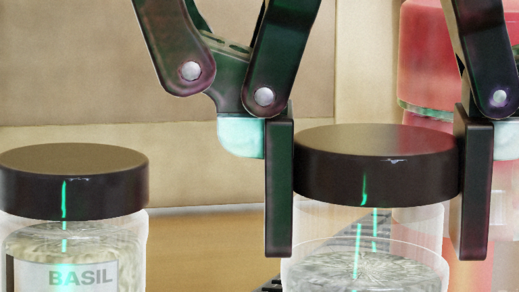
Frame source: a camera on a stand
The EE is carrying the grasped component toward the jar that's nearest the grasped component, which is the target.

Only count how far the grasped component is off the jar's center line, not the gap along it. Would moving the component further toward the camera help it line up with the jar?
Yes

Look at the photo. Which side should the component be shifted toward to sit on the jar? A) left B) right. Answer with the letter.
A
